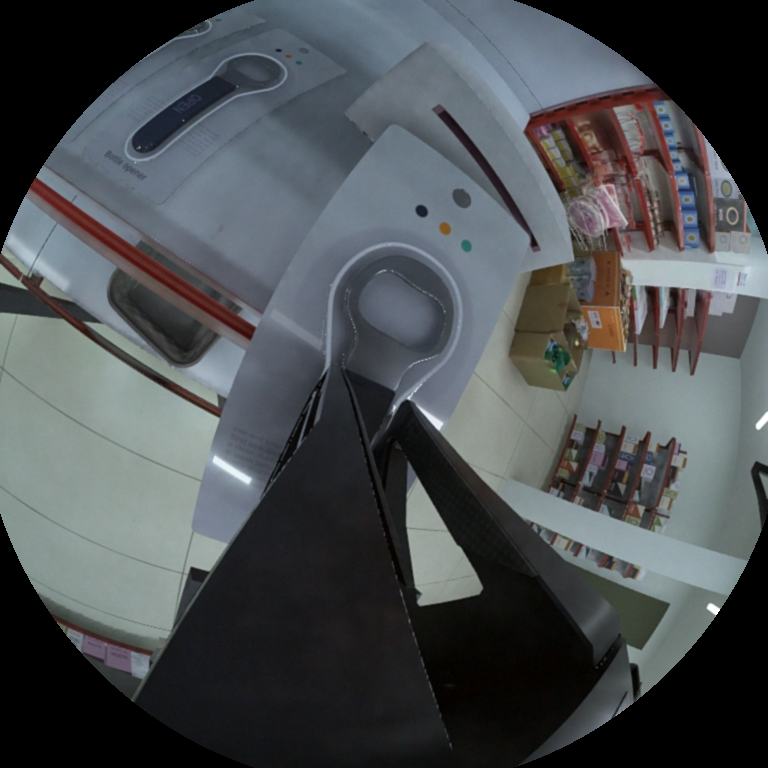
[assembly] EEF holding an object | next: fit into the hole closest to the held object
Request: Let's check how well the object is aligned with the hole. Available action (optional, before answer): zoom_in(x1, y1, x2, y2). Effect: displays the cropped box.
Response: zoom_in(280, 0, 730, 450)
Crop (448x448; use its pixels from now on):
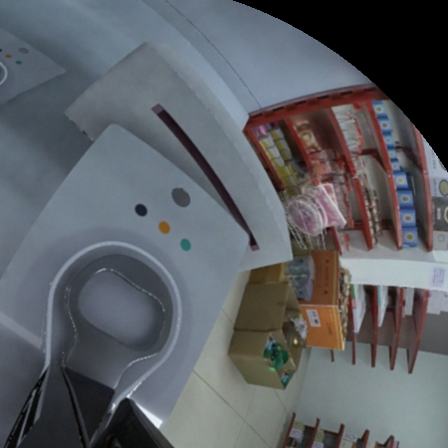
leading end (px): (190, 179)
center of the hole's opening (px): (216, 181)
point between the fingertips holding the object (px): (82, 398)
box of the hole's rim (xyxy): [156, 109, 257, 246]
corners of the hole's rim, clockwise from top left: (156, 114), (164, 109), (257, 244), (250, 246)
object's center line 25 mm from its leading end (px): (166, 223)
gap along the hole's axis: 13.6 mm
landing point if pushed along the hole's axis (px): (194, 166)
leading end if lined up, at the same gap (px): (214, 195)
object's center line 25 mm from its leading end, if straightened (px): (180, 209)

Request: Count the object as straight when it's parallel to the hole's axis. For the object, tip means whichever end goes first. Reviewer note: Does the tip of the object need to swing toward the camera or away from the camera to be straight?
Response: The tip needs to swing 20.2° away from the camera.

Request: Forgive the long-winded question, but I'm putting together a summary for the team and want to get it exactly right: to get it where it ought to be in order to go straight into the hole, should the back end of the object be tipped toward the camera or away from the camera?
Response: Toward

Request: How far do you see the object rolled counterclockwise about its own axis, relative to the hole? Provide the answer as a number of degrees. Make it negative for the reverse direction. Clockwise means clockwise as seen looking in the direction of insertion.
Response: 11.4

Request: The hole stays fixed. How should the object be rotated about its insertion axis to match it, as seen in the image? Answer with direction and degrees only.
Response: clockwise 11.4 degrees

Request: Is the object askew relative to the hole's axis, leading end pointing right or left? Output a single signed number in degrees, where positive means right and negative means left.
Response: 9.3

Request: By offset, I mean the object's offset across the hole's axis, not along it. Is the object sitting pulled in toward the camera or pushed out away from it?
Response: Pulled in toward the camera, 4.5 mm.

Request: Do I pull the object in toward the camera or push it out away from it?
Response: Push it out away from the camera, 4.5 mm.
